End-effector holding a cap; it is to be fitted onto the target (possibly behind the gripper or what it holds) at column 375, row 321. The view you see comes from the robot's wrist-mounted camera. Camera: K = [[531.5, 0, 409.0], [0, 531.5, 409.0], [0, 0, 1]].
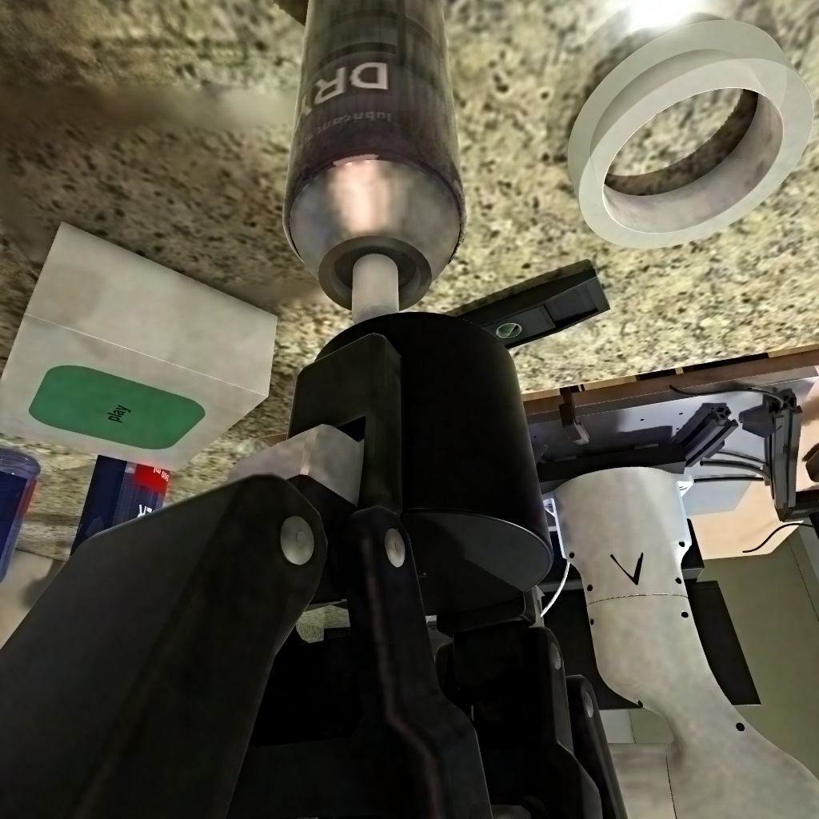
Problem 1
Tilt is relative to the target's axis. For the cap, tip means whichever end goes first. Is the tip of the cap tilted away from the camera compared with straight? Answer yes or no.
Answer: yes

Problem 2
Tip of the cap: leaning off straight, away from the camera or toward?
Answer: Away

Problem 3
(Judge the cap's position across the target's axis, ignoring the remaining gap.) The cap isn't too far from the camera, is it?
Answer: Yes, it is.

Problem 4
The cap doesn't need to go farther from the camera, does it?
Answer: No, it doesn't.

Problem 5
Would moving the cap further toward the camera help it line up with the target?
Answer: Yes

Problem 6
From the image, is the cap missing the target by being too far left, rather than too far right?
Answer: No

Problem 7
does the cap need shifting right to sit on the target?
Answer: no
